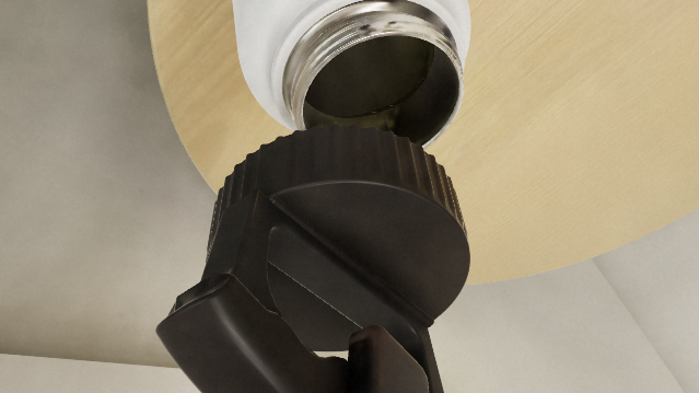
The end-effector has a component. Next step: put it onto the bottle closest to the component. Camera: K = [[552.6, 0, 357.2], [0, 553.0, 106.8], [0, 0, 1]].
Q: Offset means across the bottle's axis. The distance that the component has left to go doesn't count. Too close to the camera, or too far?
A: Too far.

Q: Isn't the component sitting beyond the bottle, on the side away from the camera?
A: Yes

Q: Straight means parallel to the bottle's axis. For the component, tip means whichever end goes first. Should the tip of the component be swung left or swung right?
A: It should be swung left.

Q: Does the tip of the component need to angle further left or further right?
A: Further left

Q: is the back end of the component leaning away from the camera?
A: no

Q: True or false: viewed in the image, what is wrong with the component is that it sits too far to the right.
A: False
